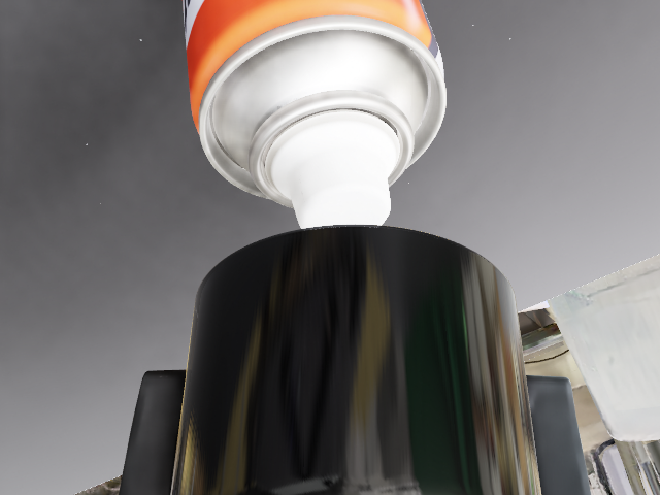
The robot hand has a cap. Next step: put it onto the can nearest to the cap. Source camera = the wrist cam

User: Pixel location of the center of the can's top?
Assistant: (345, 217)
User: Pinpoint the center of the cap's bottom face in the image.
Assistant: (354, 318)
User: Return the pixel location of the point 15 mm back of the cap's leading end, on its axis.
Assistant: (354, 402)
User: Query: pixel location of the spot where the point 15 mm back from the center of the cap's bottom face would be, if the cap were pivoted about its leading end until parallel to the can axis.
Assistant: (371, 402)
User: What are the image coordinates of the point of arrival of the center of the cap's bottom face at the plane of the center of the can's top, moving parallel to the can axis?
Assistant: (333, 220)
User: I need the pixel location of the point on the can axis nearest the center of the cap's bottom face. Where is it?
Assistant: (367, 315)
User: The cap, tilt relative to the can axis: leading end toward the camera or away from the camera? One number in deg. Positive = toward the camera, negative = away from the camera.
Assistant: -3.0
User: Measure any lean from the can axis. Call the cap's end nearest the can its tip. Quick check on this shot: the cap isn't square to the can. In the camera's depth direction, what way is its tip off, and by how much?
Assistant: Away from the camera, 3.0°
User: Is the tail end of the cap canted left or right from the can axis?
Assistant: left
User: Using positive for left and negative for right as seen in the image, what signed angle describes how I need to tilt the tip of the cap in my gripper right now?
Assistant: 10.2°
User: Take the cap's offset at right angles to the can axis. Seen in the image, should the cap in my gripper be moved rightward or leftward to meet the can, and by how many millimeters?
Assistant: Rightward, 2.2 mm
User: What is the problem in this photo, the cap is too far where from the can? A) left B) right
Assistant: A
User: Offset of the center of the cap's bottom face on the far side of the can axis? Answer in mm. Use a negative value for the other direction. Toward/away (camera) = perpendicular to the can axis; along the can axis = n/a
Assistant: 0.2
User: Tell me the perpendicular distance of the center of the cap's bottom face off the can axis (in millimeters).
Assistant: 2.2
